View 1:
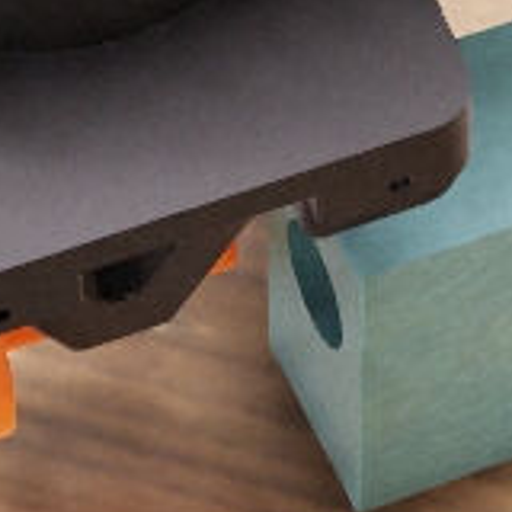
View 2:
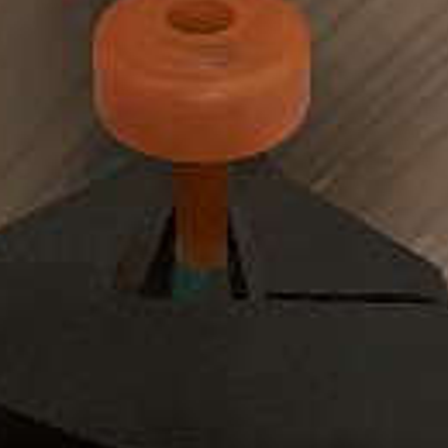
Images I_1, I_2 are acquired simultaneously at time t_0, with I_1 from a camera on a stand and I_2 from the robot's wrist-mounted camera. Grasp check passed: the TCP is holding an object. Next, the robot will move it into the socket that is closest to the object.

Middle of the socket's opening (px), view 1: (314, 284)
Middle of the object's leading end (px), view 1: (225, 231)
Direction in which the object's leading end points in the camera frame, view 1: [0.90, -0.28, 0.32]
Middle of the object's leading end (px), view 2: (205, 251)
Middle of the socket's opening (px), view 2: (161, 267)
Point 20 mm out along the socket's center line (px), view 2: (155, 185)
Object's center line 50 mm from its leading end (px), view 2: (201, 14)
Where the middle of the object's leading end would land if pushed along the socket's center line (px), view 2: (206, 288)
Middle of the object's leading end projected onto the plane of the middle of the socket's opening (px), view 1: (290, 209)
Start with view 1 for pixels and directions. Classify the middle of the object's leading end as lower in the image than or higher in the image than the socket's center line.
Higher
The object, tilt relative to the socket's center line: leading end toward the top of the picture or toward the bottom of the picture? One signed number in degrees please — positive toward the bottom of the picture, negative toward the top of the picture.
2
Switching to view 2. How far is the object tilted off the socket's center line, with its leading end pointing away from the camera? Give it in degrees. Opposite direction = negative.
2
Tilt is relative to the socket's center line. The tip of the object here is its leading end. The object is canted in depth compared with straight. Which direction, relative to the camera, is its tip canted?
Away from the camera
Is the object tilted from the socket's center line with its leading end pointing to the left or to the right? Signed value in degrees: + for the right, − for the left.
-1
